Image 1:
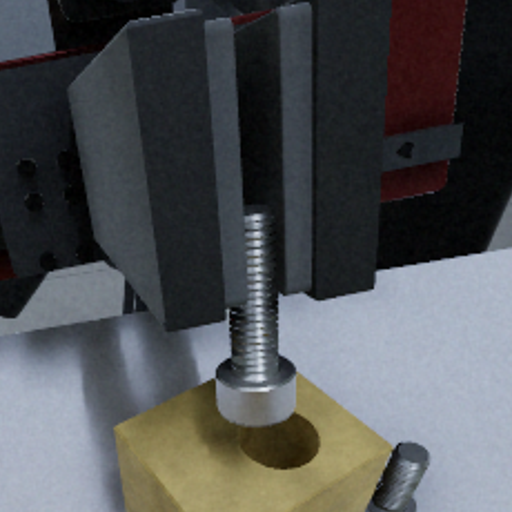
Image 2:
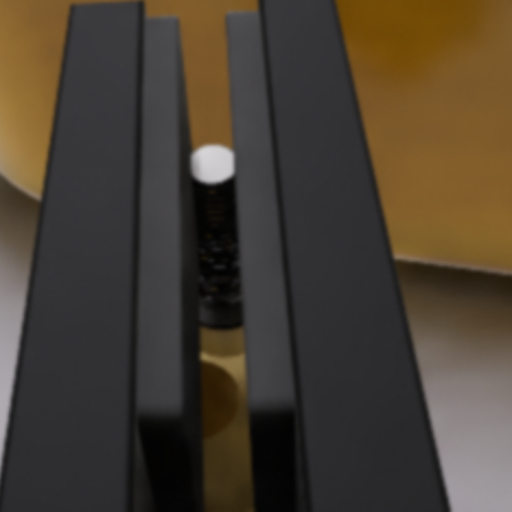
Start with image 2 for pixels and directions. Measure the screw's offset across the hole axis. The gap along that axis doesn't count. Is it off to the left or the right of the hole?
right

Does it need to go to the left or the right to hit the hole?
left

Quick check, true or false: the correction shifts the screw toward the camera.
True

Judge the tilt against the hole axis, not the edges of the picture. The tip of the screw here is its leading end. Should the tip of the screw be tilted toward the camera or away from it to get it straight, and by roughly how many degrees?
Toward the camera, 15°

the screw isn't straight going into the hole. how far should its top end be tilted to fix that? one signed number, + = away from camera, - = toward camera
+15°

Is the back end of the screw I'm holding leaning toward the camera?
Yes.
